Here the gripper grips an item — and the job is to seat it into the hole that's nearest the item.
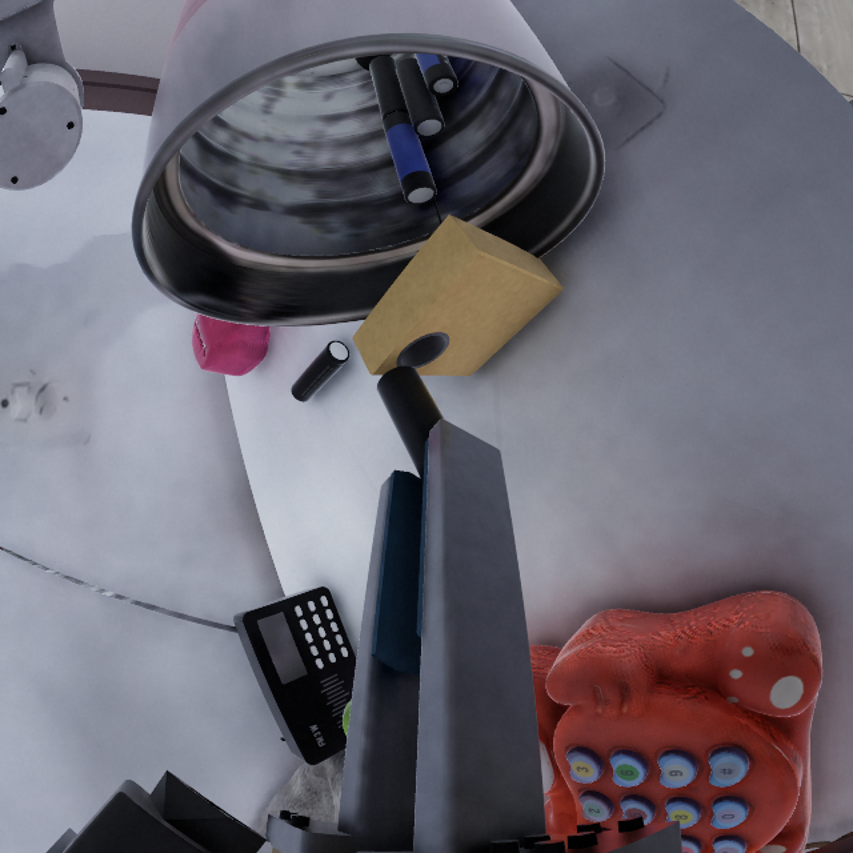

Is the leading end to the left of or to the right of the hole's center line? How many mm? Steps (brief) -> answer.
Leading end at (394, 377), hole at (423, 351)
Gap along the axis ≈ 1.9 mm
Pushed straight in, it lands at (392, 372)
Its miss has a component of 37.3 px to the left
Scale that way ≈ 3.14 px/mm
Offset = 37.3 / 3.14 = 11.9 mm
=> Left, 11.9 mm
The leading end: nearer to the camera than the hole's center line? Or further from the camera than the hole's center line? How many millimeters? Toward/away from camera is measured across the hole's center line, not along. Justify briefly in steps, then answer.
Leading end at (394, 377), hole at (423, 351)
Gap along the axis ≈ 1.9 mm
Pushed straight in, it lands at (392, 372)
Its miss has a component of 3.5 px further from the camera
Scale that way ≈ 1.43 px/mm
Offset = 3.5 / 1.43 = 2.4 mm
=> Further, 2.4 mm
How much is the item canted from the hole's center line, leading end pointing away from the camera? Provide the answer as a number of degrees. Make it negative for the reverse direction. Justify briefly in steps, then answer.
Leading end at (394, 377)
20 mm back along its center line: (421, 426)
If it were straight, that would be at (422, 430)
The difference has a component of 3.5 px nearer to the camera
At about 1.07 px/mm, that's 3.5 / 1.07 = 3.3 mm
Its back end leans asin(3.3 / 20) = 9° that way, so its leading end points further from the camera
=> 9
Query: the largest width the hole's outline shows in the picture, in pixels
49 px
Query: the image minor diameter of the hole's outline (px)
23 px
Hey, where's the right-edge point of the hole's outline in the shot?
(445, 340)
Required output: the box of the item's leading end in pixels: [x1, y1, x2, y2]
[375, 362, 414, 391]
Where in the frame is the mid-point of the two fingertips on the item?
(438, 470)
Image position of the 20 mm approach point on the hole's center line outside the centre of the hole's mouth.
(453, 403)
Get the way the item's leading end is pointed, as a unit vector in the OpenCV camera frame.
[-0.42, -0.78, 0.46]
